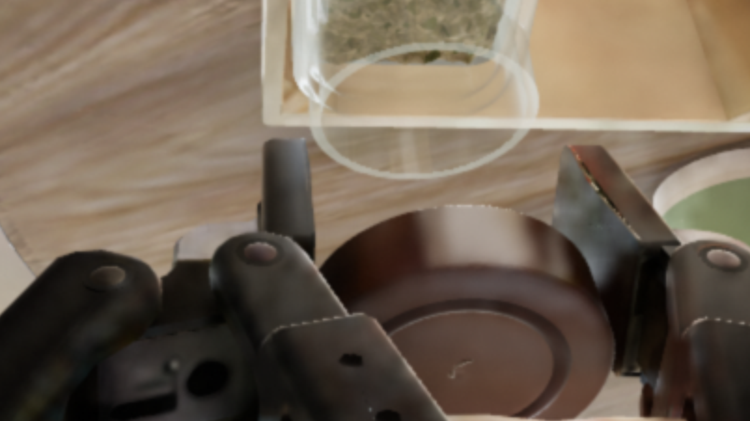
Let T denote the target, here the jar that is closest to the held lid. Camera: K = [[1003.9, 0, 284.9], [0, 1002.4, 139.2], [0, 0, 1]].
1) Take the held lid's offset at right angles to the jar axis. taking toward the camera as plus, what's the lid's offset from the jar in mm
-5.1 mm
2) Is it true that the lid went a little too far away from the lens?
Yes
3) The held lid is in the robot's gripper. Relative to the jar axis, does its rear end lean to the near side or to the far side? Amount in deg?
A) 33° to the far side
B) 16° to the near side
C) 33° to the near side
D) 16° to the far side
B
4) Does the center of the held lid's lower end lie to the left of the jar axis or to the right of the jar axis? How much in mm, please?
right, 0.2 mm
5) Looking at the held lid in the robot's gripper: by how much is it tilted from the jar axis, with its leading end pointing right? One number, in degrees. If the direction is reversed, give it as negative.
-3
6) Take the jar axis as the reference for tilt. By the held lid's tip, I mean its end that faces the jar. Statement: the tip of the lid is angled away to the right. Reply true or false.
false
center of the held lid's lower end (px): [447, 309]
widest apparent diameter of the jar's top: 229 px
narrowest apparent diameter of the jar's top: 136 px
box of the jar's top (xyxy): [311, 41, 538, 179]
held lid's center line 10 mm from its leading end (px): [456, 361]
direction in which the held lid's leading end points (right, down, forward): [-0.01, -0.62, 0.78]
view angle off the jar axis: 54°
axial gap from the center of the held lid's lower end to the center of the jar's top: 33.4 mm
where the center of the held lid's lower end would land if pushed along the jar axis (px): [426, 134]
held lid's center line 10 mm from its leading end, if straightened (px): [454, 371]
